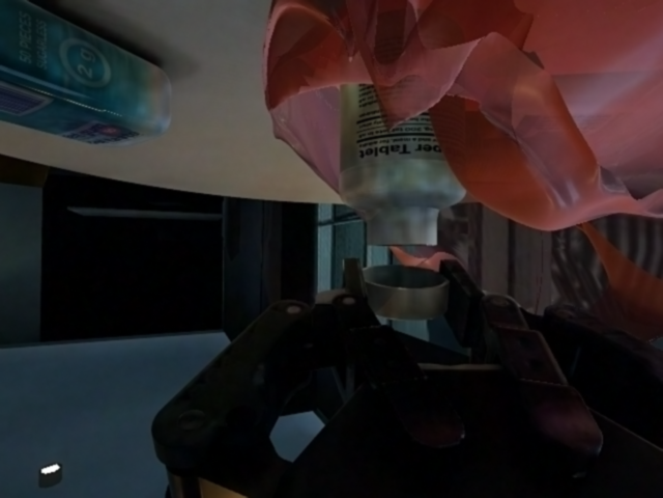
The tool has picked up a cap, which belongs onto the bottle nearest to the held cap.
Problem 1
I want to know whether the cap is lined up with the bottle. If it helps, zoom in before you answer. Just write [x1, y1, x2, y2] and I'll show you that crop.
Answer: [310, 190, 470, 350]
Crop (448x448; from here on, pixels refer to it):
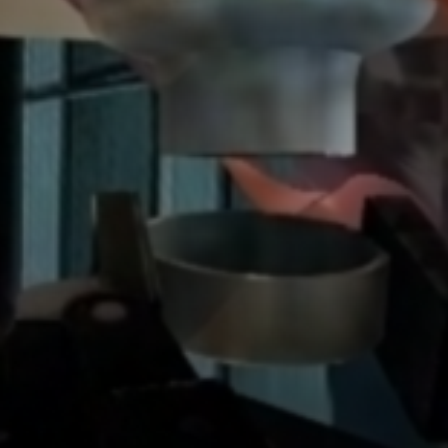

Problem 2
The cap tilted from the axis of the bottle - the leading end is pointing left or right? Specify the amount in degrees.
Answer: right, 4°

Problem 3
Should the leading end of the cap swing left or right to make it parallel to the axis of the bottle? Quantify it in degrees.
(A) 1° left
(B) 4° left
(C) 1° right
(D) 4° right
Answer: B

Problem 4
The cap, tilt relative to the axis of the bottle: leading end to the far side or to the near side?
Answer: near side

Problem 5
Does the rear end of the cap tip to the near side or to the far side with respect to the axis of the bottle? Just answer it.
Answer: far side
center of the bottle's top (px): (255, 155)
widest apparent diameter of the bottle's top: 193 px
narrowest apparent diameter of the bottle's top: 5 px
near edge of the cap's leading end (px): (256, 278)
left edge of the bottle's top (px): (159, 155)
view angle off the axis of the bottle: 89°
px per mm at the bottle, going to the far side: 0.2
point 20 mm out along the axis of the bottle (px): (256, 280)
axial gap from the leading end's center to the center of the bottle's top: 13 mm
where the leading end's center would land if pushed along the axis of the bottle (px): (257, 154)
